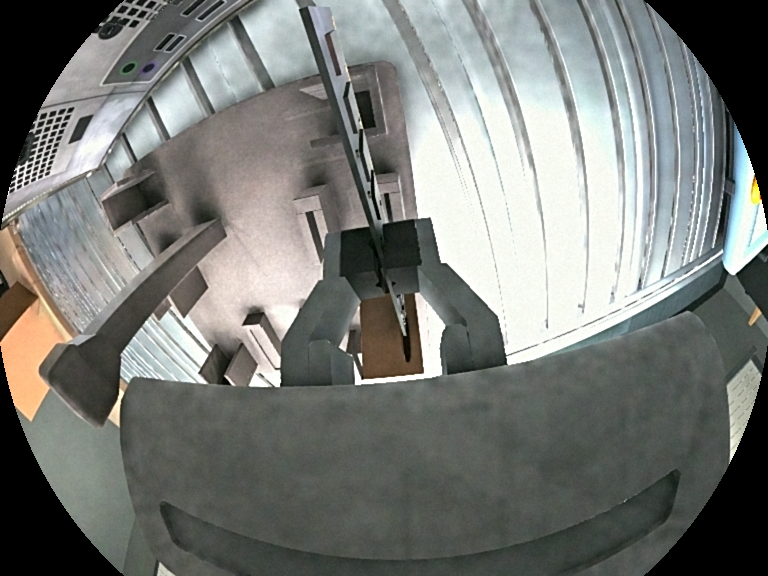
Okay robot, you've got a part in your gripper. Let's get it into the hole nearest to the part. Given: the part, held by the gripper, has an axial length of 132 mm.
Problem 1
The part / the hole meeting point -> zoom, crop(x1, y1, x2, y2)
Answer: crop(200, 100, 490, 390)
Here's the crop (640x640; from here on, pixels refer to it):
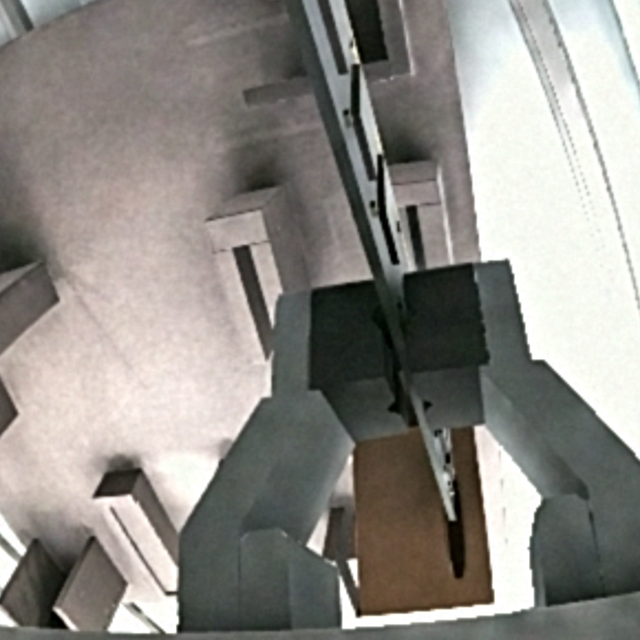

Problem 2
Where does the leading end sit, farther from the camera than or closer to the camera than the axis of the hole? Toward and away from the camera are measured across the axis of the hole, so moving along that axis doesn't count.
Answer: Farther

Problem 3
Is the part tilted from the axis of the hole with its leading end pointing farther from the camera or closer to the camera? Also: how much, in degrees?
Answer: Closer, 4.8°

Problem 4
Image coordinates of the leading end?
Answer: (446, 461)

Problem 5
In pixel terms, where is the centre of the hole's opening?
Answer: (451, 513)

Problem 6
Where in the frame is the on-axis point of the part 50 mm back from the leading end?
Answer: (412, 337)

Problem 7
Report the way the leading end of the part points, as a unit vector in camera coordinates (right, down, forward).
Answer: [0.18, 0.49, 0.85]

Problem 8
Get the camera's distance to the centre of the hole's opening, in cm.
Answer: 14.2 cm

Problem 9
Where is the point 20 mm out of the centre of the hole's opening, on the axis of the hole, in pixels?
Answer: (443, 488)

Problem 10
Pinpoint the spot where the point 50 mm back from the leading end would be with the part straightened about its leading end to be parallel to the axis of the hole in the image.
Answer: (418, 357)

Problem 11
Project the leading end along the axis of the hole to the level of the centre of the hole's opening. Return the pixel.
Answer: (447, 465)
